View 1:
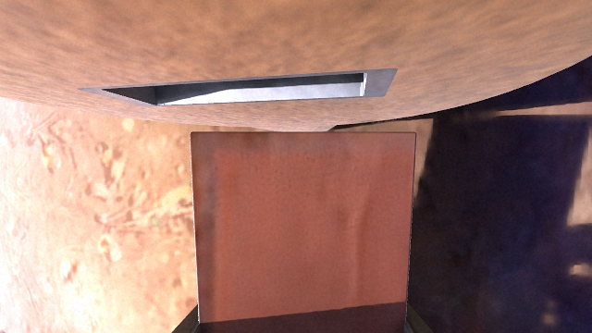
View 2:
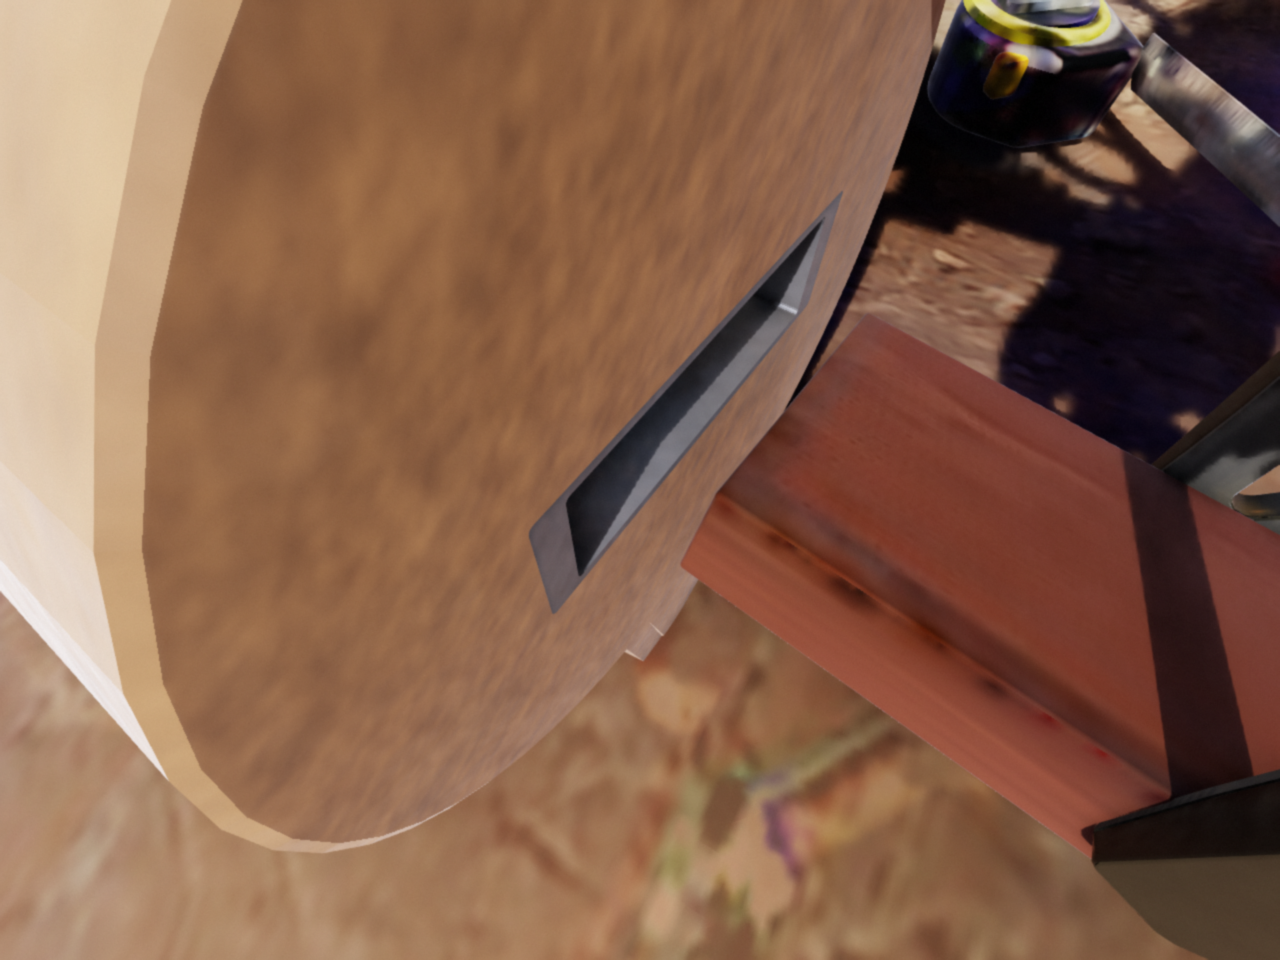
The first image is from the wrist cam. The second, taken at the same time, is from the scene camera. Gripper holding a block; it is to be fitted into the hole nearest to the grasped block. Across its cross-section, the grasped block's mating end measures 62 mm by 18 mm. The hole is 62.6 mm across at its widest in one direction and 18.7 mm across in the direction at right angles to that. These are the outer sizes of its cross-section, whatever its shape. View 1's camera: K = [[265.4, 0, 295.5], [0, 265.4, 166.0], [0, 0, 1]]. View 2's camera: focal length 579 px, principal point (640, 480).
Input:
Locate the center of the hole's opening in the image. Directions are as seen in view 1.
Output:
(236, 92)

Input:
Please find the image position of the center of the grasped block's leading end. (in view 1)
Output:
(302, 131)

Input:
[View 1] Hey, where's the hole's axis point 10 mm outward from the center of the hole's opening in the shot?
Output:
(236, 132)

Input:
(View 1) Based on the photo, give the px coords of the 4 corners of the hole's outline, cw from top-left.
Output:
(99, 89), (367, 72), (363, 96), (155, 105)

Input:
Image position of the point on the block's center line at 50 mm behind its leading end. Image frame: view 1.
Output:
(301, 285)

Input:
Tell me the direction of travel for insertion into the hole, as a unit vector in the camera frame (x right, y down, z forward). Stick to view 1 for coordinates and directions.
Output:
[0.01, -1.00, -0.02]

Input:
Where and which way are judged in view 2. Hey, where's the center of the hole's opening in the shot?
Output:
(713, 381)

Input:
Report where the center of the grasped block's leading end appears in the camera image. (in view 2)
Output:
(784, 422)

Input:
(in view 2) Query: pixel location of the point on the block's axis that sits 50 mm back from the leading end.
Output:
(1070, 597)

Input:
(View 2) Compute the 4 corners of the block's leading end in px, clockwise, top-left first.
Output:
(867, 310), (824, 380), (676, 566), (714, 493)

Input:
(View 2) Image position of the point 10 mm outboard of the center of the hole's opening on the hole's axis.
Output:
(777, 412)

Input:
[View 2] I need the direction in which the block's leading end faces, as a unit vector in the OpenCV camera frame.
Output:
[-0.80, -0.55, 0.23]

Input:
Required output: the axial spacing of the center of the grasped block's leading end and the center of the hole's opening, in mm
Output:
8.2 mm

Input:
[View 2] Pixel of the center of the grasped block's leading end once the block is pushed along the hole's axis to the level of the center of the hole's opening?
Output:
(742, 401)

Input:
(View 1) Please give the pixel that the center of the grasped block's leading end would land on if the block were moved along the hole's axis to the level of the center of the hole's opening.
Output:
(302, 104)

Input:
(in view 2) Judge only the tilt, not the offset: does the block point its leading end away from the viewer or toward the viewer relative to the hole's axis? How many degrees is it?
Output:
toward, 4 degrees

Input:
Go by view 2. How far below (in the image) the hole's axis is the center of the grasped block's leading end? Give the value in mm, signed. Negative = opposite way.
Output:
0.8

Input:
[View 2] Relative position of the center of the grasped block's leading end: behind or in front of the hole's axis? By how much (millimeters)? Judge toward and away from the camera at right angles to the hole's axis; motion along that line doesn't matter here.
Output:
behind, 21.6 mm

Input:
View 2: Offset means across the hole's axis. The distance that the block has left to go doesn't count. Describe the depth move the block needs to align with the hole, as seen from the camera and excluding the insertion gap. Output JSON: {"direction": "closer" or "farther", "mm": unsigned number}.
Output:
{"direction": "closer", "mm": 21.6}

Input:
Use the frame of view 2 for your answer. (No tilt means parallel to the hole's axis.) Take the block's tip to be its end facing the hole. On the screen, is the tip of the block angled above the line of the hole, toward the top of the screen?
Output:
Yes

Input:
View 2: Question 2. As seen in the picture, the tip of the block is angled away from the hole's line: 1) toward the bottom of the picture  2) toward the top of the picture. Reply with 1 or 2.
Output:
2

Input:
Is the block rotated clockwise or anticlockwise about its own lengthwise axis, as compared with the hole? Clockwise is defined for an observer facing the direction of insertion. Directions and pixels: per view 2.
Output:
clockwise

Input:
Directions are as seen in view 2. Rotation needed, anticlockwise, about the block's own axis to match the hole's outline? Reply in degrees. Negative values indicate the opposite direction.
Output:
12
